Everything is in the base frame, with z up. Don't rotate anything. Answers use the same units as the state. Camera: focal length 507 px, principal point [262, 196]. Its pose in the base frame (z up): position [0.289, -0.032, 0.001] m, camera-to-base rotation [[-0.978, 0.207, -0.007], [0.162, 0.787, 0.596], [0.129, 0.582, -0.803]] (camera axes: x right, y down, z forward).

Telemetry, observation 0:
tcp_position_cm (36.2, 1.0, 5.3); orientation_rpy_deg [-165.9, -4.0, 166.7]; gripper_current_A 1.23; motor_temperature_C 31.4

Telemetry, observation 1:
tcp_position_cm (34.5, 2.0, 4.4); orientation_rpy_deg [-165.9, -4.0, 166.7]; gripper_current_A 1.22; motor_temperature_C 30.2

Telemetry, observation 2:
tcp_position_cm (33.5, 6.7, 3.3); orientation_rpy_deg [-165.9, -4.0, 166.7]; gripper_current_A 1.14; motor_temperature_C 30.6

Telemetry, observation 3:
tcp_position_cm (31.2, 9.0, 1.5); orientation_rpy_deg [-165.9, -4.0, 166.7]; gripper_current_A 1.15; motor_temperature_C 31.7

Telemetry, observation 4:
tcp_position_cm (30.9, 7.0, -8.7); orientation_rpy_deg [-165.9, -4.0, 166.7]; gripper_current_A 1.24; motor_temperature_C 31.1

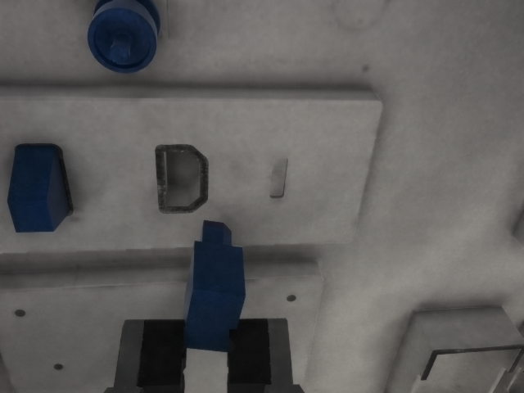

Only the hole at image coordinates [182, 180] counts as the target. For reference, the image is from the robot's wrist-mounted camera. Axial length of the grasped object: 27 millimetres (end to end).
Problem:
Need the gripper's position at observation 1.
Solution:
(34.5, 2.0, 4.4)
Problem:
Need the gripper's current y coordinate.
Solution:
7.0
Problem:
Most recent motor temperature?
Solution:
31.1 C
